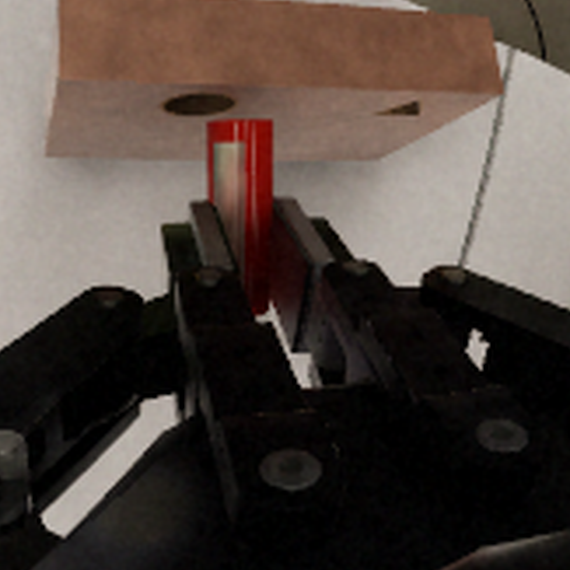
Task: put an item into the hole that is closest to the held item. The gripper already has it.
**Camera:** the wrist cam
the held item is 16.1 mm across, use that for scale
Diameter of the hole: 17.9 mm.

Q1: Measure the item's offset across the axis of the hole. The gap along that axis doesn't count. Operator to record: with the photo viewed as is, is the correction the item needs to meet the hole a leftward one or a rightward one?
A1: Leftward
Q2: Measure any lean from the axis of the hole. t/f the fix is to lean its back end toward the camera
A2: true
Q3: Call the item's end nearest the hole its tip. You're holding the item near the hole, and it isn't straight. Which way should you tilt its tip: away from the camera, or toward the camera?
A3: away
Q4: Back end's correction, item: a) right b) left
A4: a
